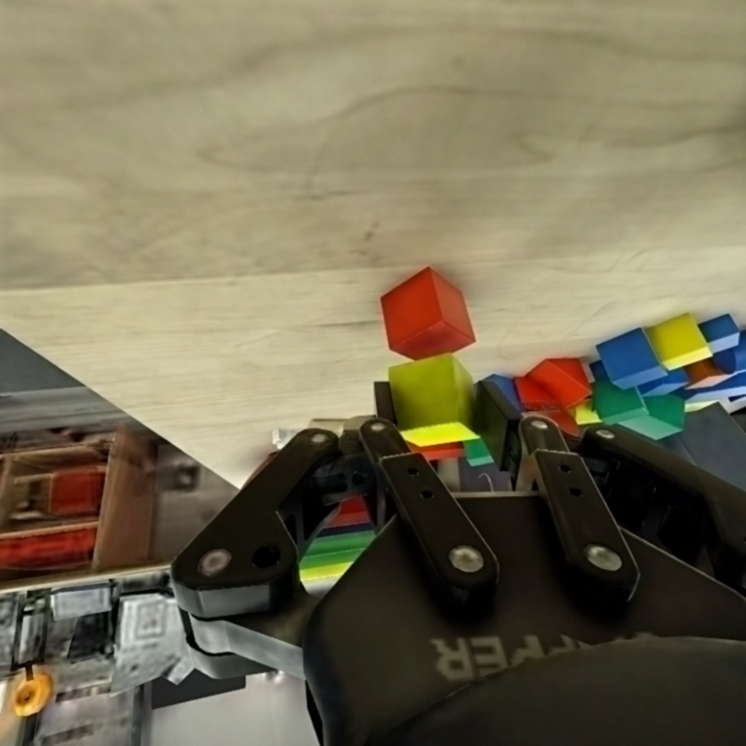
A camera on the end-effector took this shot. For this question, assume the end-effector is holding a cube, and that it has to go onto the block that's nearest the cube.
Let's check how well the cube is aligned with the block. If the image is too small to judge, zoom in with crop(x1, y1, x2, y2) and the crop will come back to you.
crop(320, 310, 490, 480)
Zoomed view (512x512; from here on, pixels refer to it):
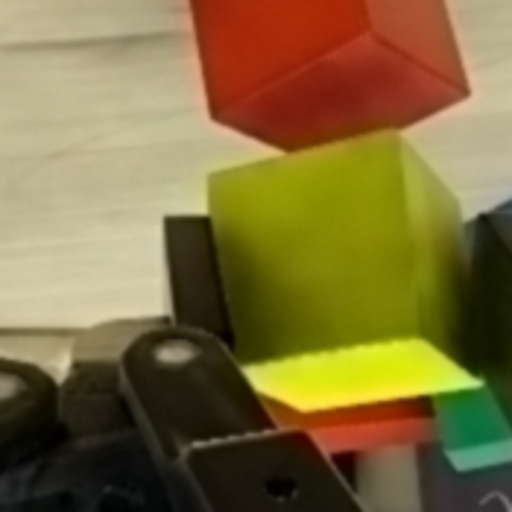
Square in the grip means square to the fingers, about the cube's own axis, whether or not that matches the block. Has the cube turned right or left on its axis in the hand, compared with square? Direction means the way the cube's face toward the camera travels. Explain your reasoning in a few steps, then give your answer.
Across its leading end, its midline runs from (249, 206) to (430, 164)
Square in the fingers, that would run from (240, 187) to (432, 184)
So it's rolled about 31° left
Final answer: Left
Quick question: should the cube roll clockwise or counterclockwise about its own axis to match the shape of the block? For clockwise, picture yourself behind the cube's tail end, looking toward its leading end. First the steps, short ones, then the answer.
Across its leading end, its midline runs from (249, 206) to (430, 164)
Matched to the block, that would run from (259, 212) to (421, 157)
So it's rolled about 12° clockwise
Final answer: Counterclockwise
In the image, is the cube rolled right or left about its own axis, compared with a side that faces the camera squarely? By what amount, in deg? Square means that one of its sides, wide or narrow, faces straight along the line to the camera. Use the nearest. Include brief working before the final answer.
Across its leading end, its midline runs from (249, 206) to (430, 164)
Square to the camera, that would run from (240, 194) to (435, 177)
So it's rolled about 20° left
Final answer: 20° left
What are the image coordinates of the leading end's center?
(336, 186)
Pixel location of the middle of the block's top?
(343, 109)
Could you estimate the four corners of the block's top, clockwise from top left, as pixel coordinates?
(206, 122), (371, 33), (475, 97), (320, 171)
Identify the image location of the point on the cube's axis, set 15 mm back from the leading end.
(345, 282)
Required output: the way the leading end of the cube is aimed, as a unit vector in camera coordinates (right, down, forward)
[-0.02, -0.92, 0.40]
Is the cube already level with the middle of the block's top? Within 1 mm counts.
No
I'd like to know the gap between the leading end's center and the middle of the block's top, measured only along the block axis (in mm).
12.1
